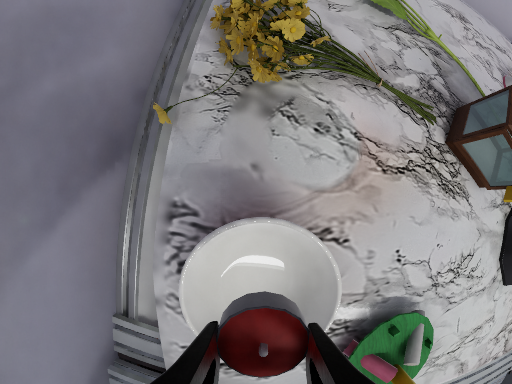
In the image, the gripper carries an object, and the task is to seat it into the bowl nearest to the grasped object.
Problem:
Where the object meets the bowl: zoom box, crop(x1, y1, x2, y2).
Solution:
crop(130, 94, 420, 384)
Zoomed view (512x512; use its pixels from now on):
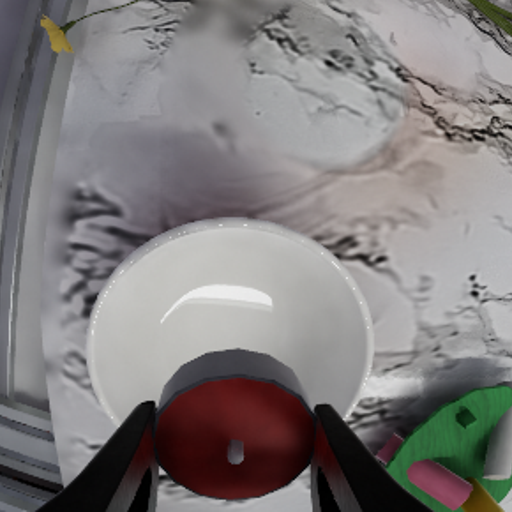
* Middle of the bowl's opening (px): x=231, y=365
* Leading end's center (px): x=233, y=413
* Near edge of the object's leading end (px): x=227, y=347
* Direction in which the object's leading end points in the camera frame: [0.00, 0.01, 1.00]
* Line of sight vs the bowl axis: 25.7 degrees
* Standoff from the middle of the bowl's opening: 58.3 mm
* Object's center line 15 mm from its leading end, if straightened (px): x=236, y=447
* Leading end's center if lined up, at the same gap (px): x=240, y=453
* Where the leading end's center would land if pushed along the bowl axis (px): x=227, y=334

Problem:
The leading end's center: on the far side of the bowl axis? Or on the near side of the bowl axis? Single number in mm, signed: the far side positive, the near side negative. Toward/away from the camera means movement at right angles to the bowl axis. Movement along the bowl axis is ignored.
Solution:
-13.8
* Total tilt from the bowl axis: 1.3 degrees
